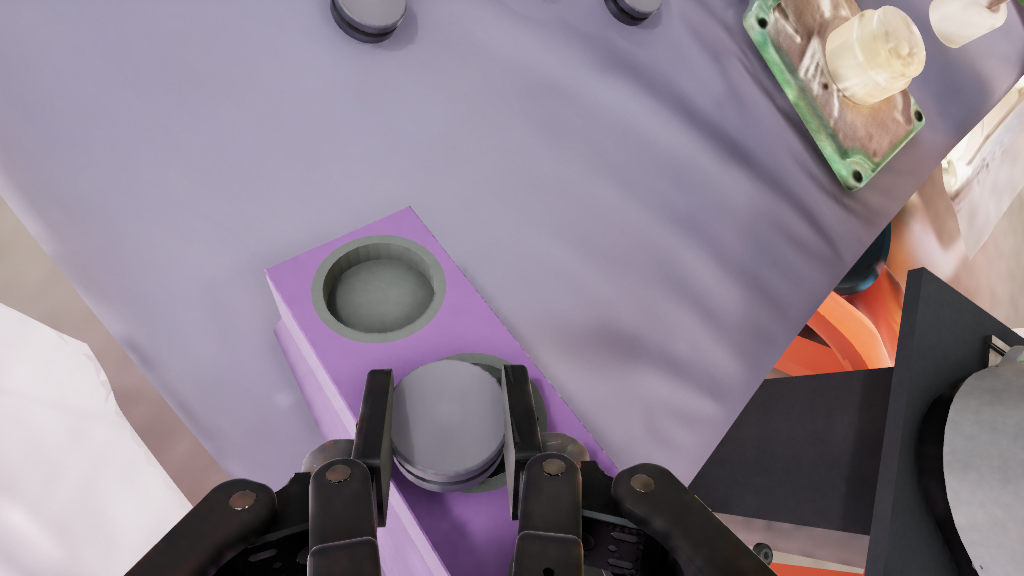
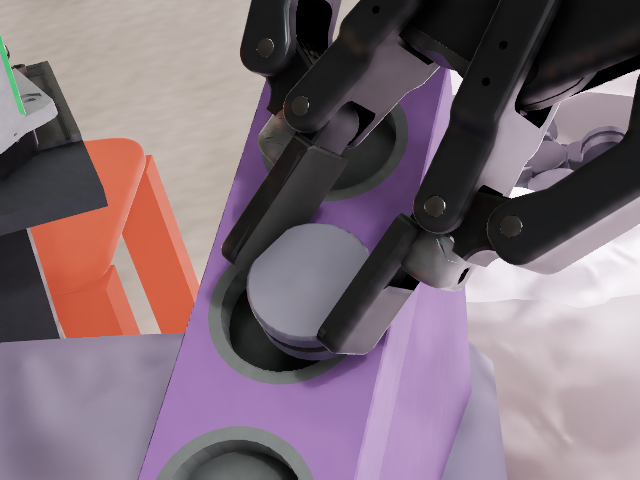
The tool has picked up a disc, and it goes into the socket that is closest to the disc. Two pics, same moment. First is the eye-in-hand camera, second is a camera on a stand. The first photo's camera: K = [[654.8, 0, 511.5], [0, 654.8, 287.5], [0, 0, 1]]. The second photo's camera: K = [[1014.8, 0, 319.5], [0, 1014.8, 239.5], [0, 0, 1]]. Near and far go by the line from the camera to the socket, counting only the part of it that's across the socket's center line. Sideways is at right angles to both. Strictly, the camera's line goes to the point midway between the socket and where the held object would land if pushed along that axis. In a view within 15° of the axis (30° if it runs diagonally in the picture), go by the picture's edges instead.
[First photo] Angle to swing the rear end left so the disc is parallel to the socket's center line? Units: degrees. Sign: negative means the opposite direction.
-0.8

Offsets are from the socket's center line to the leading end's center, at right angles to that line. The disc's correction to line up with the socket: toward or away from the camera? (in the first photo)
Away

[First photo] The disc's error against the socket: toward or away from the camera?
Toward

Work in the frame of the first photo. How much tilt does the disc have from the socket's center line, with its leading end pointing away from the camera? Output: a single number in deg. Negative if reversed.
-0.2

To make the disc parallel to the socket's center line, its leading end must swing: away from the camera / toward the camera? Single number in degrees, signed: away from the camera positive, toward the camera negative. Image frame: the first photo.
0.2
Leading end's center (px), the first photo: (448, 436)
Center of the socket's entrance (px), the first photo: (472, 418)
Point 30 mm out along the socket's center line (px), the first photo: (476, 371)
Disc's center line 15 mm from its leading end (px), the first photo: (448, 414)
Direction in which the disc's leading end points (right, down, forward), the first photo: [-0.07, 0.58, 0.81]
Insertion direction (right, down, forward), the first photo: [-0.08, 0.58, 0.81]
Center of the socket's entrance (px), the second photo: (286, 307)
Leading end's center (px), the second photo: (320, 304)
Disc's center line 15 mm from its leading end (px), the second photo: (310, 280)
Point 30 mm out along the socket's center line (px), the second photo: (263, 256)
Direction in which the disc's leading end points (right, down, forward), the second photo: [0.16, 0.47, 0.87]
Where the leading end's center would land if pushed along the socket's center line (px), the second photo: (321, 307)
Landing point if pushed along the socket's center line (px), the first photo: (448, 439)

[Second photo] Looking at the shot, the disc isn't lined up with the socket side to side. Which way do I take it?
Left
